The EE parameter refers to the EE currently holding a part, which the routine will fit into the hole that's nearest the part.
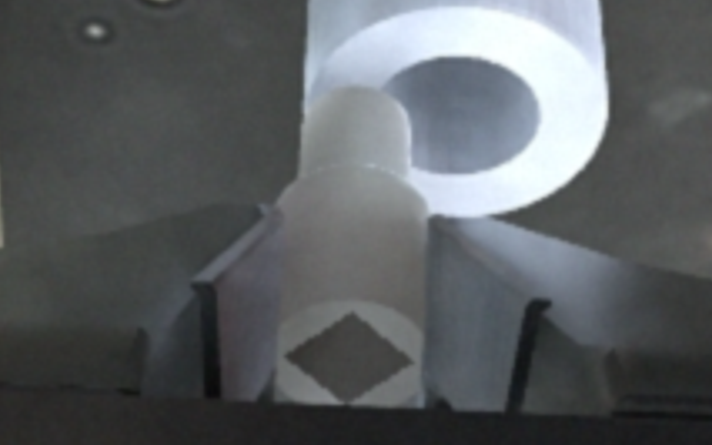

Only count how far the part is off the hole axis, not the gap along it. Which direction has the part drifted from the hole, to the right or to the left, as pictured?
It has drifted to the left.

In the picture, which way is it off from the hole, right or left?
left

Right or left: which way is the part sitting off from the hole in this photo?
left

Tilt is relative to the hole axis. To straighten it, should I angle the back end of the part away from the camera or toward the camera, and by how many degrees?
Away from the camera, 6 degrees

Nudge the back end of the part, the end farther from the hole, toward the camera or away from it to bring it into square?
Away from it
